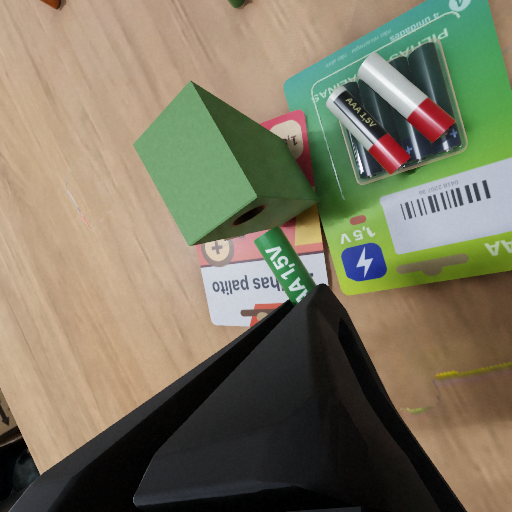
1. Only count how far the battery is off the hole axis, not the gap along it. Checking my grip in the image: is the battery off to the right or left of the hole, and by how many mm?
Right, 2.1 mm
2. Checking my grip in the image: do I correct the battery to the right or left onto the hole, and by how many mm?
Left, 2.1 mm
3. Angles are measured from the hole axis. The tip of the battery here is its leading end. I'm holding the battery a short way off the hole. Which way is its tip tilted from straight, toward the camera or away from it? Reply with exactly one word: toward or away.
toward
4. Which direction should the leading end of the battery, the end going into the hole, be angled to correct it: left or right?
right
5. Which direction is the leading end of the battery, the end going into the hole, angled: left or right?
left
